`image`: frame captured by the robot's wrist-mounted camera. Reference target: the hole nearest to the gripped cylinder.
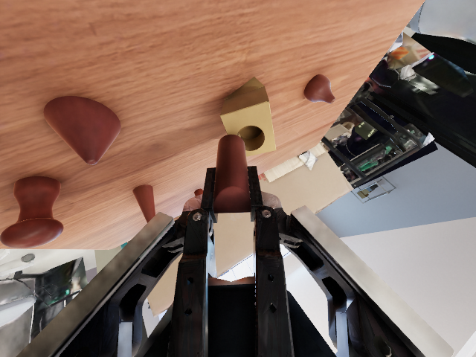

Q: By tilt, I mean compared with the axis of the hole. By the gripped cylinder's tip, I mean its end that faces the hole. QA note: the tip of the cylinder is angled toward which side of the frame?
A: Left
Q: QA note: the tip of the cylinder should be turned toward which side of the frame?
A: Right
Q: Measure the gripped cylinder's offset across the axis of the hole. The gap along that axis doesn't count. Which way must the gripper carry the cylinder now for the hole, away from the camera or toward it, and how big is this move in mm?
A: Toward the camera, 8 mm.
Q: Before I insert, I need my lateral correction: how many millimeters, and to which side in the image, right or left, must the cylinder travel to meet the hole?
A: 18 mm, right
